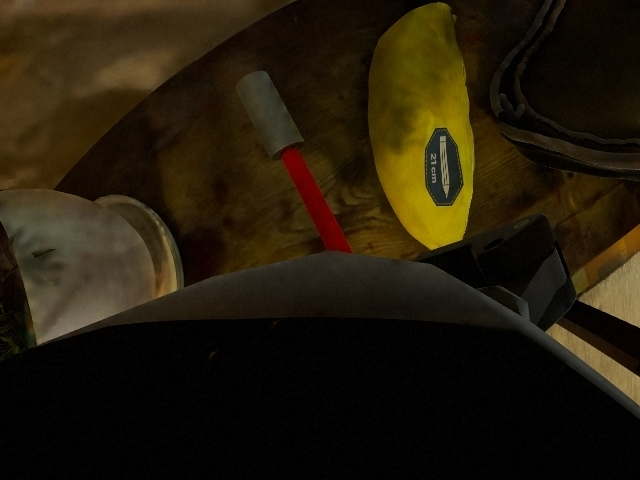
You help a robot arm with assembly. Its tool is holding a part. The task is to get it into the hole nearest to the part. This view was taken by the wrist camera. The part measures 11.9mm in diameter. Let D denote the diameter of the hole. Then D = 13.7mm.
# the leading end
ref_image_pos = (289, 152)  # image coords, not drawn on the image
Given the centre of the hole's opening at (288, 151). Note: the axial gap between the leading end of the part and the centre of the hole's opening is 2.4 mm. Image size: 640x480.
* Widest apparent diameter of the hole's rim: 21 px
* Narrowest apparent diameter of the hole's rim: 6 px
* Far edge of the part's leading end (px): (291, 157)
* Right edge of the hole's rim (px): (297, 146)
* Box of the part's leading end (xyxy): [281, 146, 296, 158]
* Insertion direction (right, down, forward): [-0.45, -0.89, -0.01]
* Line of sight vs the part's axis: 53 deg
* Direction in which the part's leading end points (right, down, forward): [-0.42, -0.84, 0.34]
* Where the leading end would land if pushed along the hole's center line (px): (287, 149)
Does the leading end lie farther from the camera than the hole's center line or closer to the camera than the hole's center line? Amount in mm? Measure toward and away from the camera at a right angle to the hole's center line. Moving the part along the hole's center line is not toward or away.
Hard to tell from this view: probably between 9 mm closer and 2 mm farther. A closer look or another angle would help.
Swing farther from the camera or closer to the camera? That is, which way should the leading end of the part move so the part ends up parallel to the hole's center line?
Closer
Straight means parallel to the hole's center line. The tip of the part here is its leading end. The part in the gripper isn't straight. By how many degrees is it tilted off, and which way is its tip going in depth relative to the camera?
21°, tip away from the camera
